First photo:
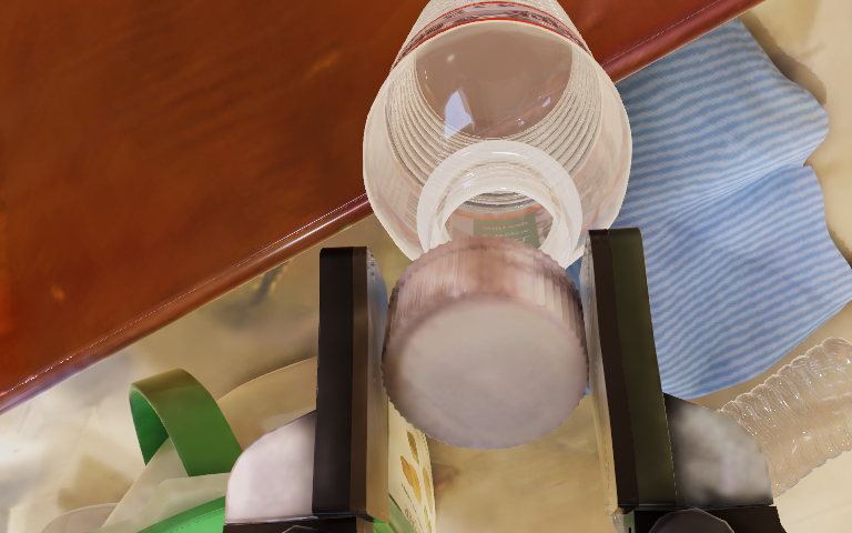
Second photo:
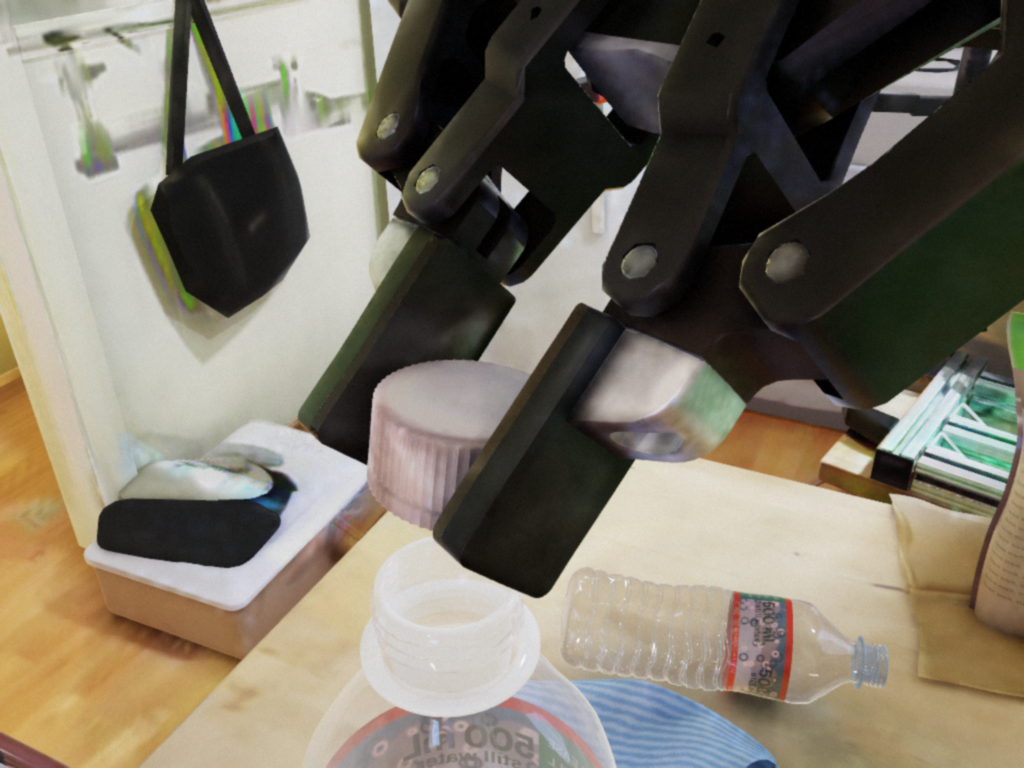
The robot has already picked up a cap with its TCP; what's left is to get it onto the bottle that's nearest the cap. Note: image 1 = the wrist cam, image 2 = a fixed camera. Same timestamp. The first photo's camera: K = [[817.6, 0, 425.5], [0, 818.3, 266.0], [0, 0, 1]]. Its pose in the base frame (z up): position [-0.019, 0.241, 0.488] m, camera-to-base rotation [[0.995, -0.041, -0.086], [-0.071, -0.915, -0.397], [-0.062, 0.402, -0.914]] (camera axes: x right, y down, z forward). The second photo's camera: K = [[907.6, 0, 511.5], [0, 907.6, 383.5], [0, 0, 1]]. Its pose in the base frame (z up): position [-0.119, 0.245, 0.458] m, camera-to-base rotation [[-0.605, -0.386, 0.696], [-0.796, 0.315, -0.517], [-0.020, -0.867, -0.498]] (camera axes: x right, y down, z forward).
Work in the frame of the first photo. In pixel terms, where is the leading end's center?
(484, 317)
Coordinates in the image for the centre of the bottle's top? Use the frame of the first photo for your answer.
(500, 248)
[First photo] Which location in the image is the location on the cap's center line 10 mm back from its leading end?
(484, 356)
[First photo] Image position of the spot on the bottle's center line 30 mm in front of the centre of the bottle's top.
(504, 327)
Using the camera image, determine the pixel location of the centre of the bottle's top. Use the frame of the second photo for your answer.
(446, 580)
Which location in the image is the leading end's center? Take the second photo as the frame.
(463, 481)
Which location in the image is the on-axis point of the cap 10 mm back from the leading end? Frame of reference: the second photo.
(469, 425)
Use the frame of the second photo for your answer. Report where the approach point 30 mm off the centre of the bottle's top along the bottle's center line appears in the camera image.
(436, 432)
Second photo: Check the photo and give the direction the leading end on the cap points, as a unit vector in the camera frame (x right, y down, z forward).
[-0.10, 0.90, 0.43]
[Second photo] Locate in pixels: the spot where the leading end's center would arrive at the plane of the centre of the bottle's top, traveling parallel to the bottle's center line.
(469, 583)
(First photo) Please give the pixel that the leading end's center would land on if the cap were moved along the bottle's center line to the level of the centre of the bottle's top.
(484, 263)
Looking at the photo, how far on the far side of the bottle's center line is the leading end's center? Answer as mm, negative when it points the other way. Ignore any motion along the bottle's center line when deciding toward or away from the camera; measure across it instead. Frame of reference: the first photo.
2.7
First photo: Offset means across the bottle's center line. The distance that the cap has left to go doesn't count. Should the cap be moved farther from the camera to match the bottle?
No
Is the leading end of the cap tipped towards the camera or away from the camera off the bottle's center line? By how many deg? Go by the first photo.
8° towards
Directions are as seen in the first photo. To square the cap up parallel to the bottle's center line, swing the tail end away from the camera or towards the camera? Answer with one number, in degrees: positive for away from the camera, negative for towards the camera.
-8
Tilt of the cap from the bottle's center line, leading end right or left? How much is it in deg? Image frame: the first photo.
1° right
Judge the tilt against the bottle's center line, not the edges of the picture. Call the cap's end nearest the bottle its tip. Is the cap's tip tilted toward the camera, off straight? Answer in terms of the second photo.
Yes.
